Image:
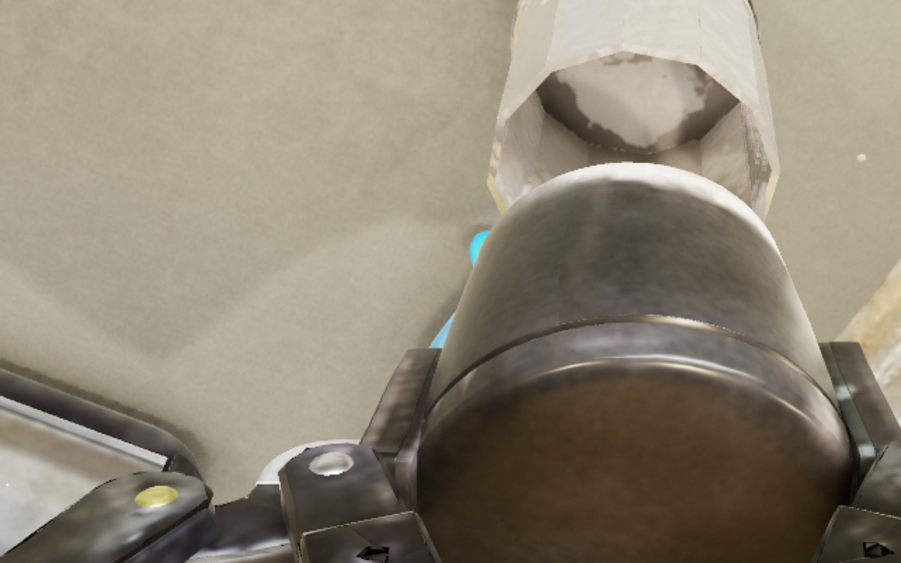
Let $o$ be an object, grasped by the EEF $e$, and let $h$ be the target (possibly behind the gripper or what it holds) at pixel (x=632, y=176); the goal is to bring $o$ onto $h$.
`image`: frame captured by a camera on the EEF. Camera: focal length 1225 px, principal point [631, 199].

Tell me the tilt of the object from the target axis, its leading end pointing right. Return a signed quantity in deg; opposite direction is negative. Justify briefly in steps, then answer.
Leading end at [629, 292]
50 mm back along its center line: [628, 531]
If it were straight, that would be at [619, 527]
The difference has a component of 8.7 px right
At about 7.89 px/mm, that's 8.7 / 7.89 = 1.1 mm
Its back end leans asin(1.1 / 50) = 1° that way, so its leading end points left
So: -1
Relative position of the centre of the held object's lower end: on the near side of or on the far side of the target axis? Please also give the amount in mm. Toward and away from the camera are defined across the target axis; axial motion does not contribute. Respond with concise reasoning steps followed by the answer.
Leading end at [629, 292], target at [632, 176]
Gap along the axis ≈ 18.2 mm
Pushed straight on, it lands at [631, 230]
Its miss has a component of 54.1 px to the far side
Scale that way ≈ 4.94 px/mm
Offset = 54.1 / 4.94 = 11.0 mm
So: 11.0 mm to the far side
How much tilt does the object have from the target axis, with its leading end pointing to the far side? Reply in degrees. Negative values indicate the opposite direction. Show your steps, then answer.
If it were straight, the object would be seen about 36° from end-on
It's seen about 37° from end-on
Its back end leans 37 - 36 = 1° to the far side, so its leading end points to the near side
So: -1
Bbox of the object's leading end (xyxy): [472, 158, 784, 409]
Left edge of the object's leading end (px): [472, 288]
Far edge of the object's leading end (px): [624, 409]
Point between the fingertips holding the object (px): [634, 398]
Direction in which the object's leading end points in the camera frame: [0.00, -0.54, 0.84]
